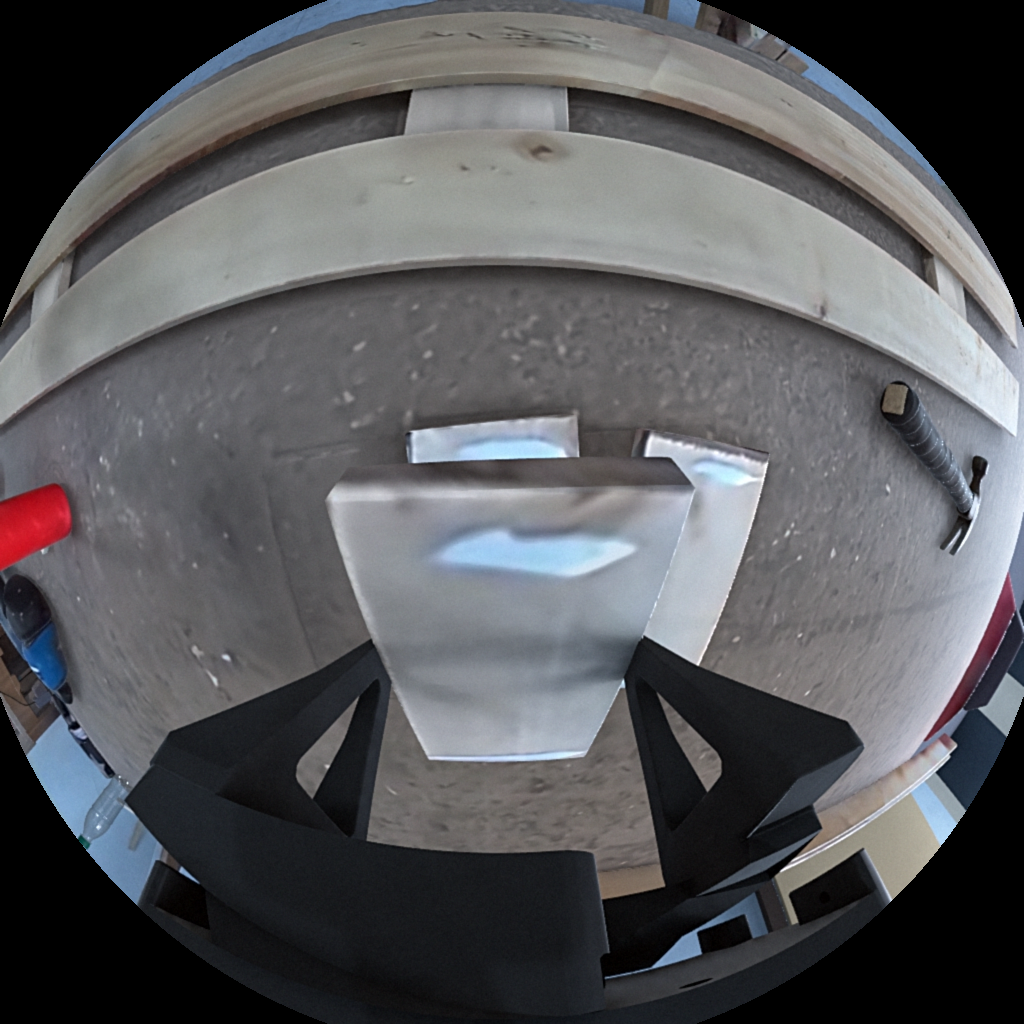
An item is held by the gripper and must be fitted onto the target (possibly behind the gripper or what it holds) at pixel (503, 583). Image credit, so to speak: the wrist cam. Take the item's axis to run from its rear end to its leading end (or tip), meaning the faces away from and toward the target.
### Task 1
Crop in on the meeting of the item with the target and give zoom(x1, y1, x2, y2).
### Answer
zoom(260, 130, 850, 720)
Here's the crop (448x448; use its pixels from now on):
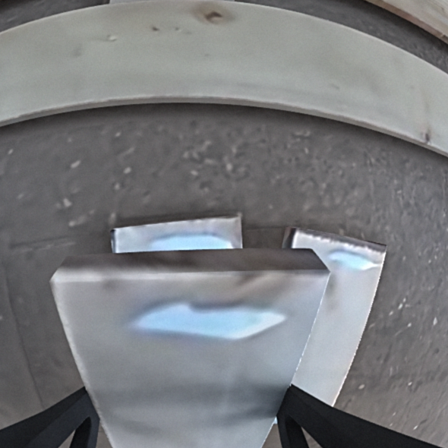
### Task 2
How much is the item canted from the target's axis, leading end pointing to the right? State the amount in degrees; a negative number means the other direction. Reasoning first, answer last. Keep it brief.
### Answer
Leading end at (186, 400)
10 mm back along its center line: (186, 418)
If it were straight, that would be at (186, 414)
The difference has a component of 0.1 px to the left
At about 2.3 px/mm, that's 0.1 / 2.3 = 0.0 mm
Its rear end leans asin(0.0 / 10) = 0° that way
Answer: 0
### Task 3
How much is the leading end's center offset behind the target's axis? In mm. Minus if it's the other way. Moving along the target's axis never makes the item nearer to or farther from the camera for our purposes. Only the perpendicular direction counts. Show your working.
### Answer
Leading end at (186, 400), target at (185, 344)
Gap along the axis ≈ 60.4 mm
Pushed straight on, it lands at (185, 340)
Its miss has a component of 3.3 px toward the viewer
Scale that way ≈ 1.36 px/mm
Offset = 3.3 / 1.36 = 2.4 mm
Answer: -2.4
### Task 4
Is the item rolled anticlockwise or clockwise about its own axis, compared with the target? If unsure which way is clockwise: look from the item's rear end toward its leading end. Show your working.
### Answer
Across its leading end, its midline runs from (104, 397) to (268, 396)
Matched to the target, that would run from (105, 401) to (269, 392)
So it's rolled about 5° clockwise
Answer: Clockwise
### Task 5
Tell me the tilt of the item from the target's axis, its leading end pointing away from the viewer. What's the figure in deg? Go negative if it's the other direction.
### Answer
-17
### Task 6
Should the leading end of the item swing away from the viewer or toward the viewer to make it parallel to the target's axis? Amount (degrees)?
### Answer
17° away
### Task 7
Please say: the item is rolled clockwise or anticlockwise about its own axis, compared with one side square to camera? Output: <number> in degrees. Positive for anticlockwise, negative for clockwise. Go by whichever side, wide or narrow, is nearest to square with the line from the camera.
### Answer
0
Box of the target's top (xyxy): [106, 216, 244, 431]
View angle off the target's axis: 28°
